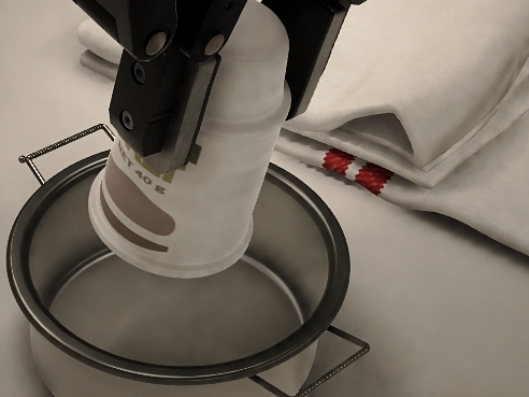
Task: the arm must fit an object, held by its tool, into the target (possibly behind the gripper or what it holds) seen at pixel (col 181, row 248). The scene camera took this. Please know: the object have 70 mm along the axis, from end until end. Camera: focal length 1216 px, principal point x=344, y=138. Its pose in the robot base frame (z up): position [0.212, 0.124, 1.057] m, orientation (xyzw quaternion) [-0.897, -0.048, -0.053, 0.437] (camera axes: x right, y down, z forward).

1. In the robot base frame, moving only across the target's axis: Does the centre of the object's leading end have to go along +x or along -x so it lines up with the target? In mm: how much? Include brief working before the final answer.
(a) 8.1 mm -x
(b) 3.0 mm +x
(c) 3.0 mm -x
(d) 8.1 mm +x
Move right ≈ 3.8 mm, along [1.00, 0.10, 0.00]
Move farther from the camera ≈ 8.4 mm, along [-0.10, 1.00, 0.00]
x: 3.8 × 1.0 + 8.4 × -0.1 = 3.0 mm
Answer: b

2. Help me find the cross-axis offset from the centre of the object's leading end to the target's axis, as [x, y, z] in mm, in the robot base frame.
[2.9, 8.8, 0.0]

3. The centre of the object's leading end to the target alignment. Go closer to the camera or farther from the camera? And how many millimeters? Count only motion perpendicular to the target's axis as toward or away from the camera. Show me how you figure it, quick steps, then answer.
Lower end at x=170, y=215, target at x=181, y=248
Gap along the axis ≈ 20.3 mm
Pushed straight in, it lands at x=167, y=267
Its miss has a component of 20.5 px closer to the camera
Scale that way ≈ 2.43 px/mm
Offset = 20.5 / 2.43 = 8.4 mm
Answer: 8.4 mm farther

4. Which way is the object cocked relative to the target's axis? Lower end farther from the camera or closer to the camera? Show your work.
If it were straight, the object would be seen about 48° from end-on
It's seen about 46° from end-on
Its top leans 48 - 46 = 2° closer to the camera, so its lower end points farther from the camera
Answer: farther

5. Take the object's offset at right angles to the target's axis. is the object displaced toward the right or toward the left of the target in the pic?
toward the left

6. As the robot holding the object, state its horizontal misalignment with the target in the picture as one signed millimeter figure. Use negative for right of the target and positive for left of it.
+3.8 mm

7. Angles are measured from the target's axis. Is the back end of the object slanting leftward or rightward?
It slants rightward.

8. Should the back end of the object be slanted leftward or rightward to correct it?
It should be slanted leftward.

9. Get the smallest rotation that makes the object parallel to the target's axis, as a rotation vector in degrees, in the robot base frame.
[-2, -10, 0]

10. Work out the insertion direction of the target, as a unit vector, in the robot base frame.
[0.00, 0.00, -1.00]

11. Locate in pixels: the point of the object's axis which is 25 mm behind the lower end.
x=192, y=150

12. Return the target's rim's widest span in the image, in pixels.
306

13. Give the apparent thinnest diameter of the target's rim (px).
212

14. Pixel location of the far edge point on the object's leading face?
x=176, y=159

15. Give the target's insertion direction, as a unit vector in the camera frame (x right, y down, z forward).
[-0.14, 0.78, 0.61]

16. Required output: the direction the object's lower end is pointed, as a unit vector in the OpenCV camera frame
[-0.31, 0.72, 0.62]

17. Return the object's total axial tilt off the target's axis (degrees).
11
